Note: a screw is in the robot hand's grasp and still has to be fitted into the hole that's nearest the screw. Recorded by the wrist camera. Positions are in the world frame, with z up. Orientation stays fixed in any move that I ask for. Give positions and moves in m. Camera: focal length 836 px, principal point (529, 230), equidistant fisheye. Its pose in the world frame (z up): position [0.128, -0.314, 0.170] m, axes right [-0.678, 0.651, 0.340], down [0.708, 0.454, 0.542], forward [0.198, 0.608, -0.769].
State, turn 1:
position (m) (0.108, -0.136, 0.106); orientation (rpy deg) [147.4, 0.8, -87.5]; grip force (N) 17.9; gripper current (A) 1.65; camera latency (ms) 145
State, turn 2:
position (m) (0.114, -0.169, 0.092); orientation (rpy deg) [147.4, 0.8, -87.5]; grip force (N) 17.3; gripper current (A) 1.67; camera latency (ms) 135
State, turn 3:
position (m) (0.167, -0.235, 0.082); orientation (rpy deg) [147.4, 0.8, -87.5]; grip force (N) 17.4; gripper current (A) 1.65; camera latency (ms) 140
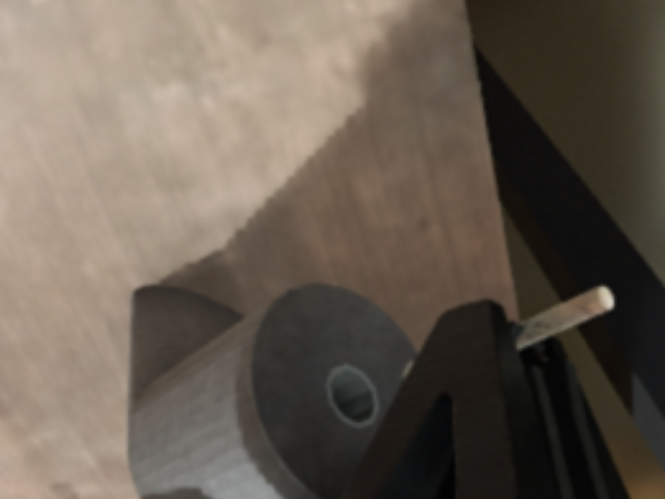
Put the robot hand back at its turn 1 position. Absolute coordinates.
(0.108, -0.136, 0.106)
